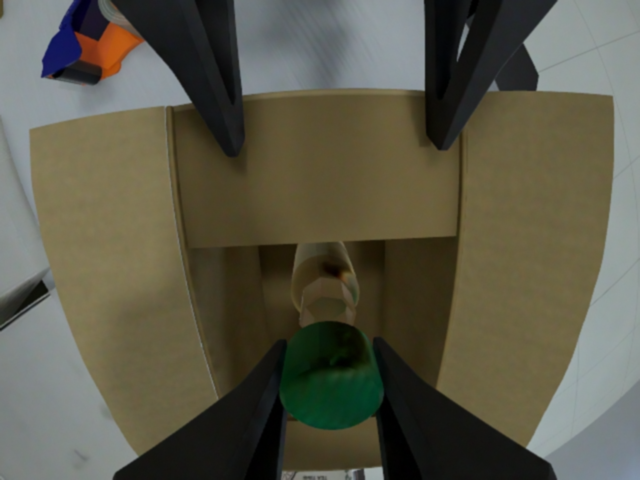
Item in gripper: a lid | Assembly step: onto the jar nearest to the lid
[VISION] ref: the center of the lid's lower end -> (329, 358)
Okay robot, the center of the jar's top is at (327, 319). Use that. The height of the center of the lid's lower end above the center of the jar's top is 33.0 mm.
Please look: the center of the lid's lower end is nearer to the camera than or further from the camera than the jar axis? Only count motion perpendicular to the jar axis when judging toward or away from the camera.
Nearer
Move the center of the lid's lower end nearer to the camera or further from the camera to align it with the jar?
Further
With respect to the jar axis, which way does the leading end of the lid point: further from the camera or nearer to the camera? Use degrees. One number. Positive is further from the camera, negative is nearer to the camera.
3
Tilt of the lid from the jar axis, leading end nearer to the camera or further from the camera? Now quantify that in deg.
3° further
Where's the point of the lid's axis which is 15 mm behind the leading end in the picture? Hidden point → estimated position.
(330, 384)
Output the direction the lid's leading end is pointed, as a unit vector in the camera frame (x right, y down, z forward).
[0.02, -0.23, 0.97]
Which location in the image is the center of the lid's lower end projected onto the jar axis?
(330, 364)
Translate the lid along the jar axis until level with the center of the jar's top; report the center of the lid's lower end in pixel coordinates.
(327, 313)
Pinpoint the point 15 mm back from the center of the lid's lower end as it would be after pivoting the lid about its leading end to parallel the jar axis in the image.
(331, 386)
